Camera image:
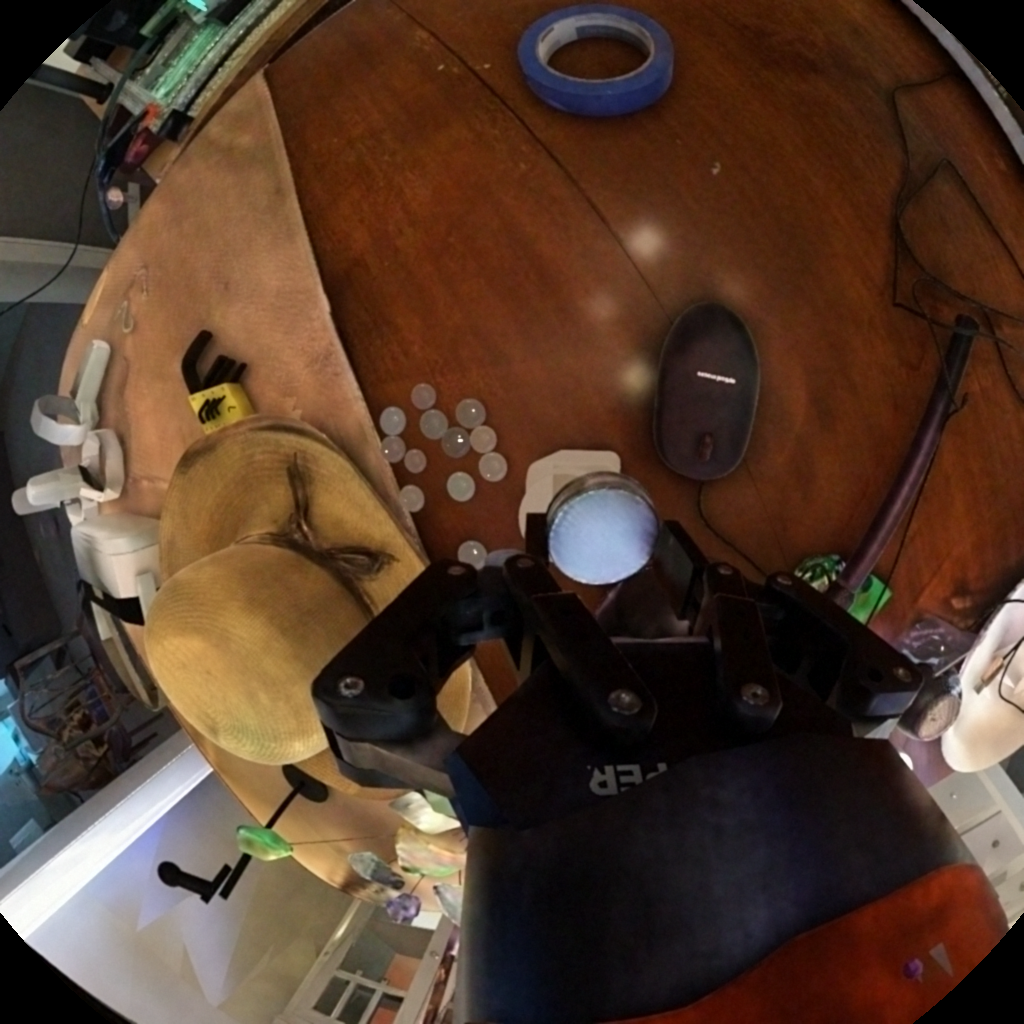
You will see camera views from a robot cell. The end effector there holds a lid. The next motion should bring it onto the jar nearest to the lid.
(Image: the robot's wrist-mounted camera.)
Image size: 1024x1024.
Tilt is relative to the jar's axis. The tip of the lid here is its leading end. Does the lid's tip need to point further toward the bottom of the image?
Yes
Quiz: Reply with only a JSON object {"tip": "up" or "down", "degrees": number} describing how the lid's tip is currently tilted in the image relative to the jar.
{"tip": "up", "degrees": 16}
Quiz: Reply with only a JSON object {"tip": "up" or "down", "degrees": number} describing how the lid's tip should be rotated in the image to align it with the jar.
{"tip": "down", "degrees": 16}
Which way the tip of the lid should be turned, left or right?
It should be turned to the right.
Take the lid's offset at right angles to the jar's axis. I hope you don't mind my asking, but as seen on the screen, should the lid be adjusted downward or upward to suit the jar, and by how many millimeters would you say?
Downward, 1.8 mm
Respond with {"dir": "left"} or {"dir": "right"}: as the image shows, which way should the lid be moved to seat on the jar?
{"dir": "left"}
